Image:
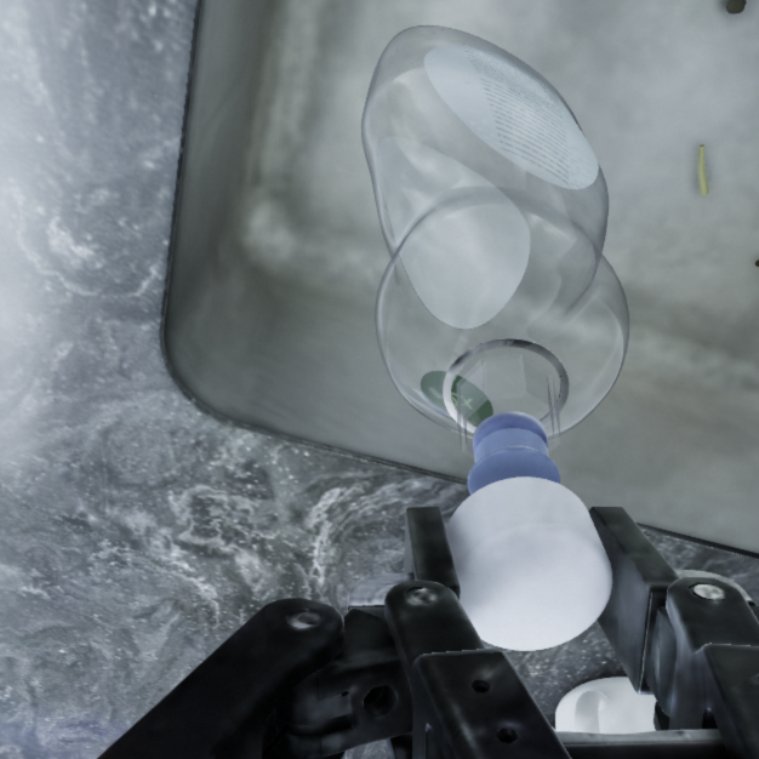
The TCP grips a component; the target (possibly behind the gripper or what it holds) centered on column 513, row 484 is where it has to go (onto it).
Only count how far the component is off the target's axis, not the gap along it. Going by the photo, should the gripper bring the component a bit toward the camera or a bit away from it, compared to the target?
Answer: A bit toward the camera, 4.0 mm.

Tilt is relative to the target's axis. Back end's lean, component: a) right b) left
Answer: a

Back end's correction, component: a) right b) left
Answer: b

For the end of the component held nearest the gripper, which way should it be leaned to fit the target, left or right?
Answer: left

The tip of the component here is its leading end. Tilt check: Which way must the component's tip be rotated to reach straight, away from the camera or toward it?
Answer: The tip must be rotated 13° toward the camera.
